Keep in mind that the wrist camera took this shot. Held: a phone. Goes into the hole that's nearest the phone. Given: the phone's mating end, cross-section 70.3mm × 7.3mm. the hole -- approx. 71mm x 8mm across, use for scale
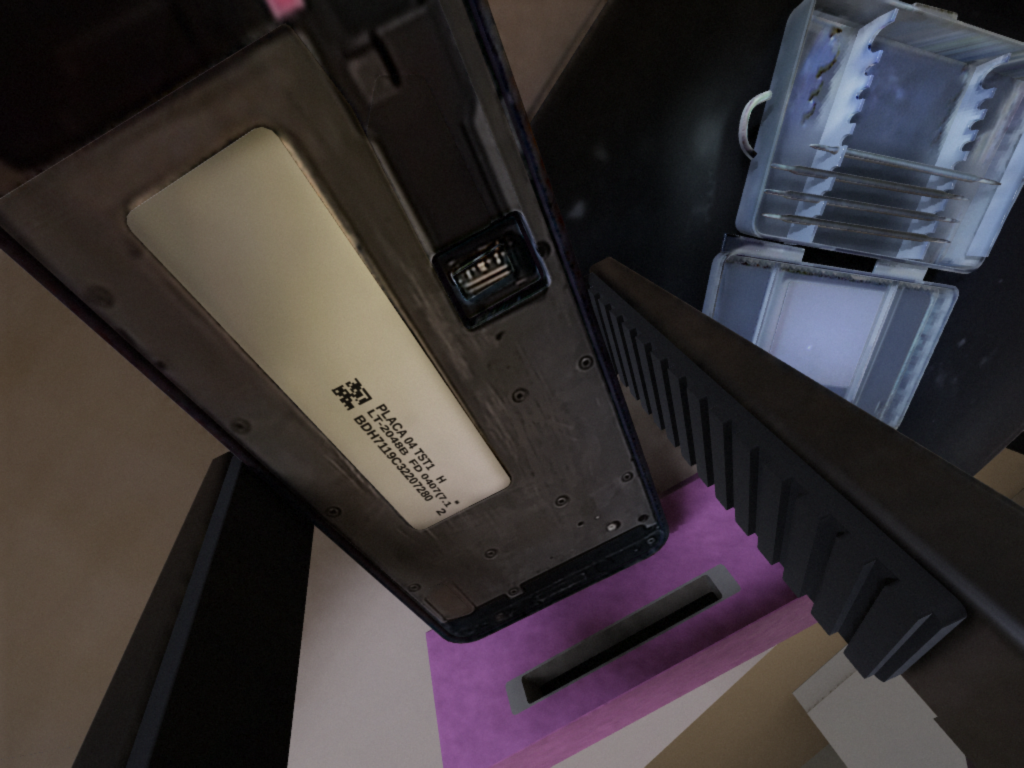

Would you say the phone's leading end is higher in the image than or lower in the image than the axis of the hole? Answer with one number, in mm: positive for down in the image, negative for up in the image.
-7.0
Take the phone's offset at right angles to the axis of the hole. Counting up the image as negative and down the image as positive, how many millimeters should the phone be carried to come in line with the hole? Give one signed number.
+7.0 mm
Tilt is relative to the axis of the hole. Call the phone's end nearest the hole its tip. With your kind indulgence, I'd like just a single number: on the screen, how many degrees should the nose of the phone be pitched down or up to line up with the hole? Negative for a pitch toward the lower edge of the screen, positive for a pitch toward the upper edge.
+9°
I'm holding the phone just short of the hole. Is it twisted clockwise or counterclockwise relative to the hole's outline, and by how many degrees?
Clockwise, 2 degrees.
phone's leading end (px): [561, 588]
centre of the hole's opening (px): [618, 638]
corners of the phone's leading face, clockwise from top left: [466, 622], [650, 531], [663, 552], [469, 646]
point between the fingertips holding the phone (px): [430, 370]
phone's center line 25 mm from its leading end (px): [529, 541]
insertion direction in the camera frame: [0.42, 0.65, 0.64]
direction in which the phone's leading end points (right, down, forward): [0.40, 0.75, 0.53]
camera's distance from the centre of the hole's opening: 16.1 cm
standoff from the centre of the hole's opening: 30.7 mm
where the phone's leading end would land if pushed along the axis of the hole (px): [592, 617]
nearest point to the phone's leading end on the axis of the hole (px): [590, 610]
